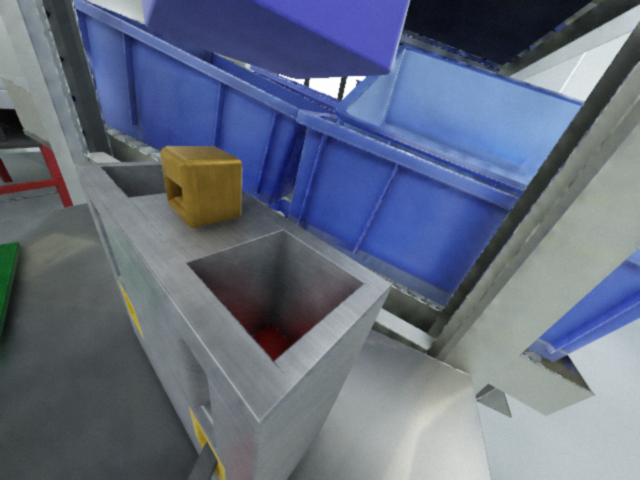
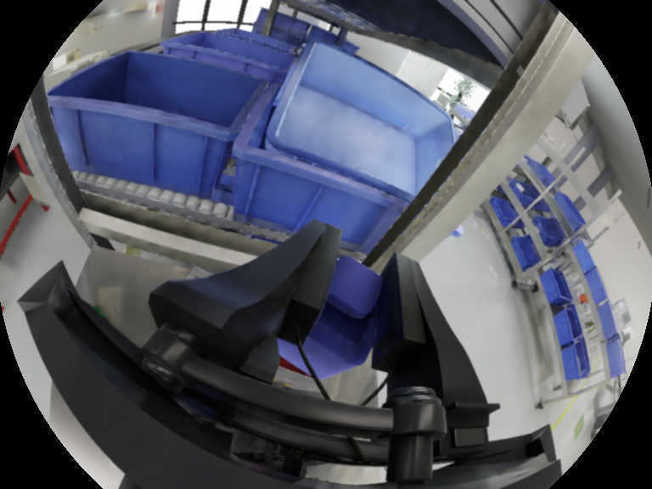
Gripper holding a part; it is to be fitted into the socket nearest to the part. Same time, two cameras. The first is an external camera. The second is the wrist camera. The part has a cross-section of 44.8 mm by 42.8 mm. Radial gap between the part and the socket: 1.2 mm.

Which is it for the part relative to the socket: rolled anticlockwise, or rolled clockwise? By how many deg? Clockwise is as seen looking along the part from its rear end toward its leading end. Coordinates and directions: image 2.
Clockwise, 13.9 deg
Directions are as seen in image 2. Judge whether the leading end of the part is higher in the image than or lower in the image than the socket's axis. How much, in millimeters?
Lower, 1.4 mm
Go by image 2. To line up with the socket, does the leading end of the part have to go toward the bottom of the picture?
No
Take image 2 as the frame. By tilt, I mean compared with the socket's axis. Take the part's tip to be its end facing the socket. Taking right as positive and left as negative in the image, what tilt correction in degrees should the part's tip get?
-2.8°
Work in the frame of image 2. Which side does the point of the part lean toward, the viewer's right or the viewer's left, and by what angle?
The viewer's right, 2.8°
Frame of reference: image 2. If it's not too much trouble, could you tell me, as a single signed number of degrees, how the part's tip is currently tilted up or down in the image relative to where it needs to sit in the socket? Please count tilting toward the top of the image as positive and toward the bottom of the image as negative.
-3.9°
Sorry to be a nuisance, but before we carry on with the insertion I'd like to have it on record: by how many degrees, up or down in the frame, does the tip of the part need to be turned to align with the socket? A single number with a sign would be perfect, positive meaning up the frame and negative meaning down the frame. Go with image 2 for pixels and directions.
+3.9°
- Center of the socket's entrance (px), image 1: [280, 273]
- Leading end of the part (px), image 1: [265, 51]
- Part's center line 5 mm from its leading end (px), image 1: [267, 23]
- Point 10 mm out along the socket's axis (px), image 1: [283, 251]
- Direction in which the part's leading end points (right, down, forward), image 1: [-0.18, 0.88, 0.44]
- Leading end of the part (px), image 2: [309, 340]
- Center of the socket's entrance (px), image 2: [304, 351]
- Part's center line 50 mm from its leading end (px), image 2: [329, 316]
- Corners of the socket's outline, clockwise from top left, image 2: [289, 322], [332, 339], [319, 380], [272, 363]
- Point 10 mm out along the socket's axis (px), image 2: [306, 350]
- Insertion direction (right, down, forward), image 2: [-0.31, 0.55, 0.77]
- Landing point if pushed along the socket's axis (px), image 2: [293, 352]
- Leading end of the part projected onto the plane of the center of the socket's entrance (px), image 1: [253, 264]
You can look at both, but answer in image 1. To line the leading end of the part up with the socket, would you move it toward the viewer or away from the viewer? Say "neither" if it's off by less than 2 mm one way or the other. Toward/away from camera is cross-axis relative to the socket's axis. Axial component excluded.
Toward
